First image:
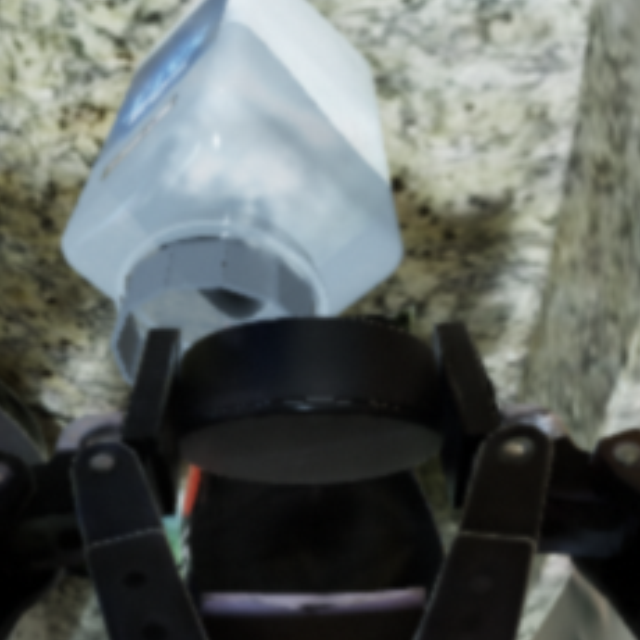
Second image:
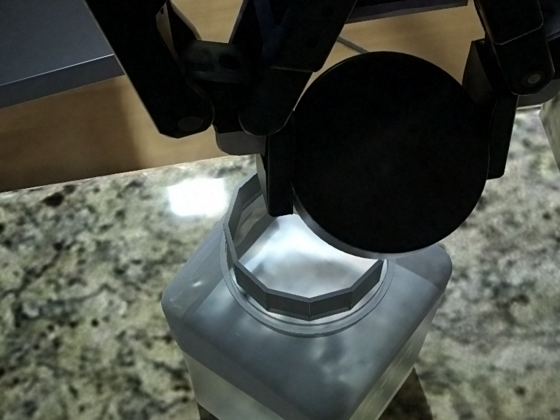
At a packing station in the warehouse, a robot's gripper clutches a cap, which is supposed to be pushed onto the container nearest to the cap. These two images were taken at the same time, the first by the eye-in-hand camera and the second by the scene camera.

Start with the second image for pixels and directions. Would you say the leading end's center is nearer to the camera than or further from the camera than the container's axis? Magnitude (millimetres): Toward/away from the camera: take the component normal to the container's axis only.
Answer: Further, 15.2 mm
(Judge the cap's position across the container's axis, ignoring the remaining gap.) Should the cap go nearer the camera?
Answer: Yes
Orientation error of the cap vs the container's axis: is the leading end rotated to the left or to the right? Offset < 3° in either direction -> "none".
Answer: Left
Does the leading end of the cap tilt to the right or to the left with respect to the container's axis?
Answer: Left
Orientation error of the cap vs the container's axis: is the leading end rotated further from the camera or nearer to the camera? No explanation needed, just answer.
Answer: Further
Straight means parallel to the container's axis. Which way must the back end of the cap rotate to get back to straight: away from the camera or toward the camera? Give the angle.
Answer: Away from the camera, 19°
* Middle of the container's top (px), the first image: [214, 359]
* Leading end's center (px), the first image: [308, 371]
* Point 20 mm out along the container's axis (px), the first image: [205, 424]
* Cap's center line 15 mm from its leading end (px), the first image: [309, 436]
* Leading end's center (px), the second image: [378, 163]
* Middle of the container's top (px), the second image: [308, 223]
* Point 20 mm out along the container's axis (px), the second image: [308, 192]
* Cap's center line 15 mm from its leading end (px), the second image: [387, 154]
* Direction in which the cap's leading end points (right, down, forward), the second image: [-0.05, 0.12, 0.99]
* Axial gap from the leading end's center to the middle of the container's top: 12.2 mm
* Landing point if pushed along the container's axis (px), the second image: [375, 183]
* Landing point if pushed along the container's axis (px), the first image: [308, 331]
